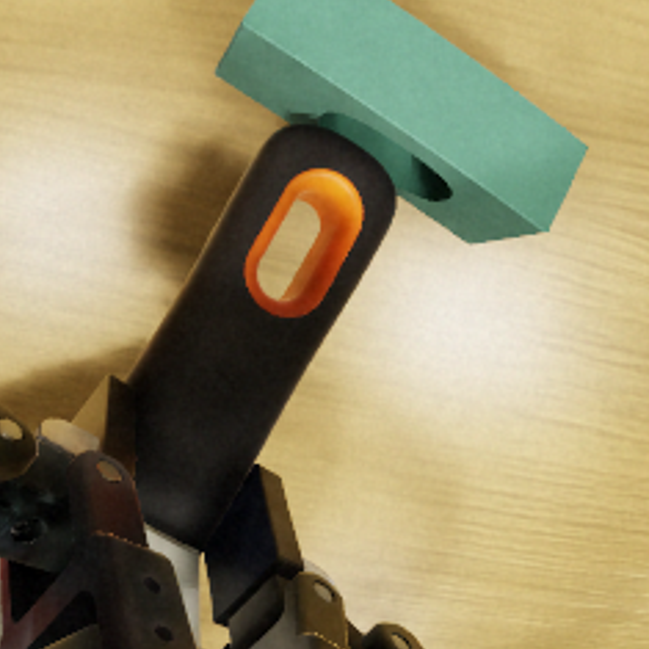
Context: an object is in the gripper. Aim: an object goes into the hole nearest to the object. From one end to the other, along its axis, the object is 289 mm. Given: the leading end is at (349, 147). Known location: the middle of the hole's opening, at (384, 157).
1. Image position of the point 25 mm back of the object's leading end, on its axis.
(299, 232)

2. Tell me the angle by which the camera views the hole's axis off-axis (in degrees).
71

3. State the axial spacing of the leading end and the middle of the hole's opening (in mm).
1.8

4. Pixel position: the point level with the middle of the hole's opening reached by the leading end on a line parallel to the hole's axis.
(352, 141)

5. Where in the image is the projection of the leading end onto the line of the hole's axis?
(381, 164)

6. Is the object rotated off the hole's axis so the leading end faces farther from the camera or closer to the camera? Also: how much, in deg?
0 deg

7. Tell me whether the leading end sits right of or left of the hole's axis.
Left

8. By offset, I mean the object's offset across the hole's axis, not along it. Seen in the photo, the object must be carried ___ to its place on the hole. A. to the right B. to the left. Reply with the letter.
A
